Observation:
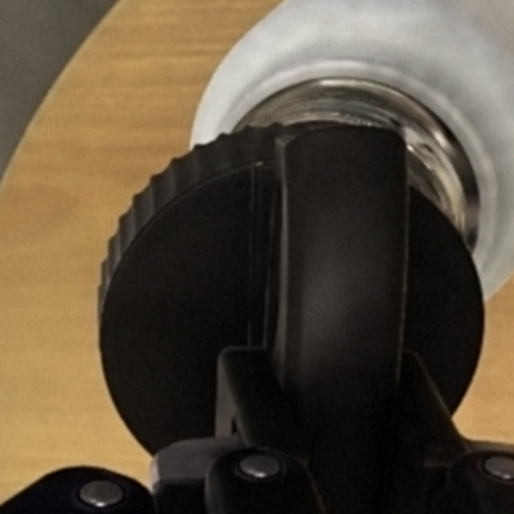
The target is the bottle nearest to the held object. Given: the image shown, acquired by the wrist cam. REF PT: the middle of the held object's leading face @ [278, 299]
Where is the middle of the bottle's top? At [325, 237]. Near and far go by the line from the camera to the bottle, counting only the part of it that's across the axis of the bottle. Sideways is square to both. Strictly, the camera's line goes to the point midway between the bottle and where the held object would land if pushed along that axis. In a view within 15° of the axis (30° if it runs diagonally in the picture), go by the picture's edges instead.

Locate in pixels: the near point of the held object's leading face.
[360, 132]

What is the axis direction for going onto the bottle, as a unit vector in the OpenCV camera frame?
[0.34, -0.50, 0.80]

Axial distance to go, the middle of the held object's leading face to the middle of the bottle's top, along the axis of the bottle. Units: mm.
42.6 mm

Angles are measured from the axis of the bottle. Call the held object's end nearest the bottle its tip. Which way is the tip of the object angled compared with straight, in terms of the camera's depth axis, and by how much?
Away from the camera, 14°

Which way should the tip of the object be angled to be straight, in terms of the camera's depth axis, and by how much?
Toward the camera, 14°

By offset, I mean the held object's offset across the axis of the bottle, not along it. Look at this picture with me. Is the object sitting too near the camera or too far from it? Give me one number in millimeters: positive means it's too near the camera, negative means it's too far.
+5.3 mm

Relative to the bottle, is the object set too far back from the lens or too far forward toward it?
Too far forward toward the lens, 5.3 mm.

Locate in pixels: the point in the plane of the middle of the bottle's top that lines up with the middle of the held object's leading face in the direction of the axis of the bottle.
[329, 214]

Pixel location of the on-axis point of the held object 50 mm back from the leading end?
[318, 425]

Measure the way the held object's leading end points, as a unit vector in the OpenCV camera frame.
[-0.03, -0.45, 0.89]

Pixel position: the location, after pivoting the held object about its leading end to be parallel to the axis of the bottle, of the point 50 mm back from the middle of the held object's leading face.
[194, 440]

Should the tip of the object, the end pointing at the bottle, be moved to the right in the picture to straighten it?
Yes

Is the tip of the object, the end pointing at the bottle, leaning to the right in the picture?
No
